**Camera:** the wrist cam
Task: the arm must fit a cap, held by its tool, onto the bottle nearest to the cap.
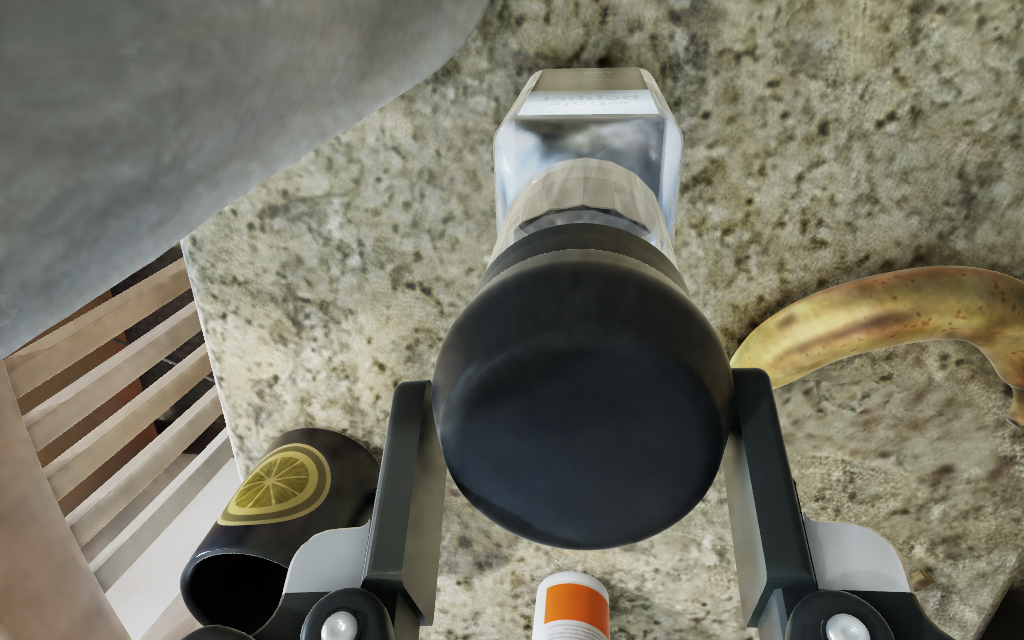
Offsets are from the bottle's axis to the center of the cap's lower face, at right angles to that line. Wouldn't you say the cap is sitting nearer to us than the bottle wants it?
No

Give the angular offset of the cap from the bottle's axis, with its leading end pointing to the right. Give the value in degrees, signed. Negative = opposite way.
-1

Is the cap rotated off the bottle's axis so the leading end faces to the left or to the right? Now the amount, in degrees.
1° left

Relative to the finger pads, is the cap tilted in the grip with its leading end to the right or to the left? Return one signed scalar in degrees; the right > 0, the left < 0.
0

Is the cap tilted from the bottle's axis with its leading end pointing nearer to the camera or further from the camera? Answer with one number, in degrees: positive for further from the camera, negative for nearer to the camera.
1
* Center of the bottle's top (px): (580, 302)
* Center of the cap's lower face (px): (580, 328)
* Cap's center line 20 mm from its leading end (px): (579, 378)
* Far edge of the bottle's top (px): (575, 383)
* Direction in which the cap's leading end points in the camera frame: [0.10, -0.46, 0.88]
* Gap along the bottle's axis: 6.6 mm
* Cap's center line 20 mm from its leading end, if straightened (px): (577, 380)
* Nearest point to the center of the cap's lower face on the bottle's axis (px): (579, 316)
